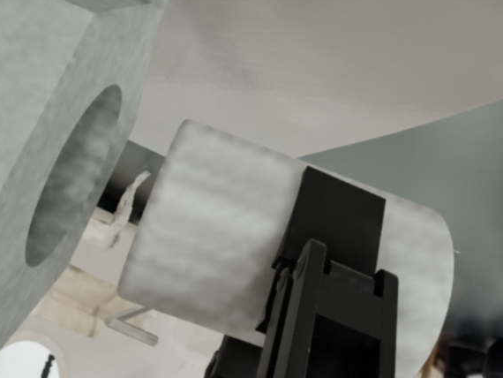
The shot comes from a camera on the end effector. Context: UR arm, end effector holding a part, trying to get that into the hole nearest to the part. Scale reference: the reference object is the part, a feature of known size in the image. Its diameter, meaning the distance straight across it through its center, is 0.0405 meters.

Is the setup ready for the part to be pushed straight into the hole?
Not yet. Tilt the part's tail end 3° down in the image and 3° toward the camera, pivoting on its leading end. Then guide it straight in.
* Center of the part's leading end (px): [150, 203]
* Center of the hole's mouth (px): [78, 173]
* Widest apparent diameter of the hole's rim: 202 px
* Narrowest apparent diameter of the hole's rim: 45 px
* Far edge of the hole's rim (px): [95, 180]
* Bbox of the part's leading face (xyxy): [114, 117, 183, 295]
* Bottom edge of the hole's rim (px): [33, 267]
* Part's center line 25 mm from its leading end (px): [257, 241]
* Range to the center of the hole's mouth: 13.1 cm
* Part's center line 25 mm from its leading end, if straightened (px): [256, 247]
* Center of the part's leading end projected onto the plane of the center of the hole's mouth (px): [78, 173]
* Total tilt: 4°
